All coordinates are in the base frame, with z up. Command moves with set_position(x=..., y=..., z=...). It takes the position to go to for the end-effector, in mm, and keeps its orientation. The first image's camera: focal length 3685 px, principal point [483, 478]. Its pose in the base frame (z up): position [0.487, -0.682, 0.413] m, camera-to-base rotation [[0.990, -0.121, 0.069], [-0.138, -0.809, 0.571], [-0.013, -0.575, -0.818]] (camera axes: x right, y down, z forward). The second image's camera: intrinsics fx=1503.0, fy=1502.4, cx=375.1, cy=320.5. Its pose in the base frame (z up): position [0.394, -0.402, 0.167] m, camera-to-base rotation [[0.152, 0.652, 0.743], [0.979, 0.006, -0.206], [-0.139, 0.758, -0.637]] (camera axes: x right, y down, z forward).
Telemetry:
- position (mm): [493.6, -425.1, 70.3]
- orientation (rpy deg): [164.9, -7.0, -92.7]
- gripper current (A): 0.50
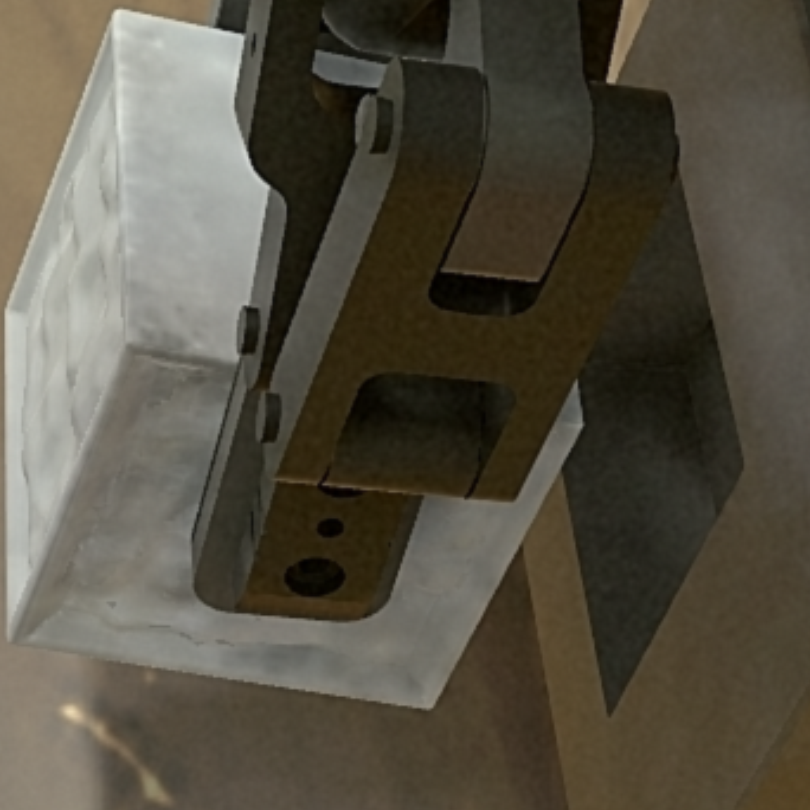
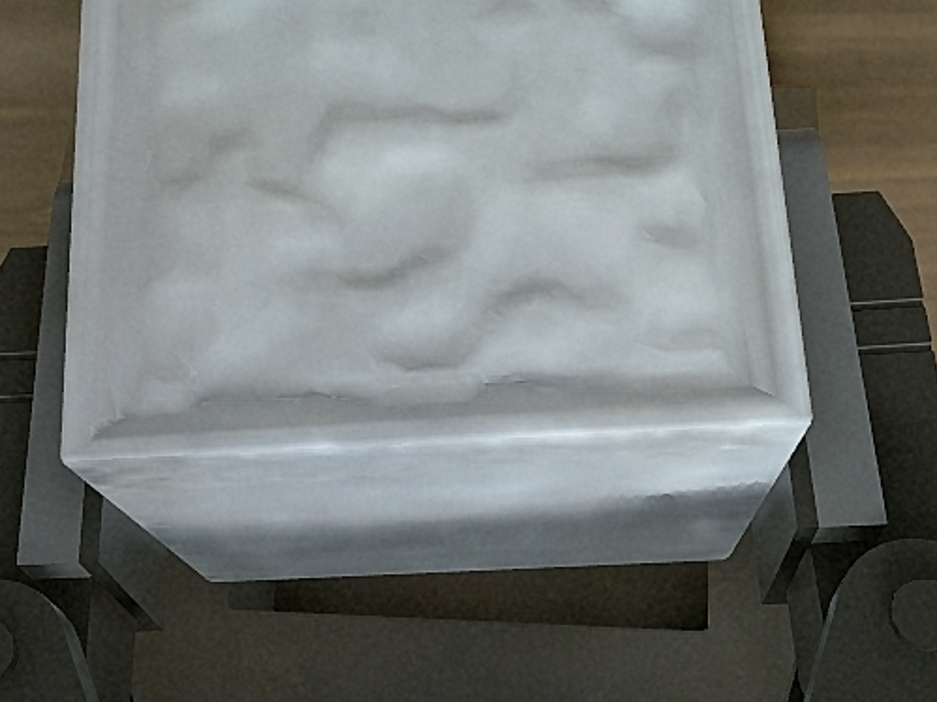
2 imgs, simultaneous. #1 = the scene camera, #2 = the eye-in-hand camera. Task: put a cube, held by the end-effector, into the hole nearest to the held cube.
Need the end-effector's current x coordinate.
493.6
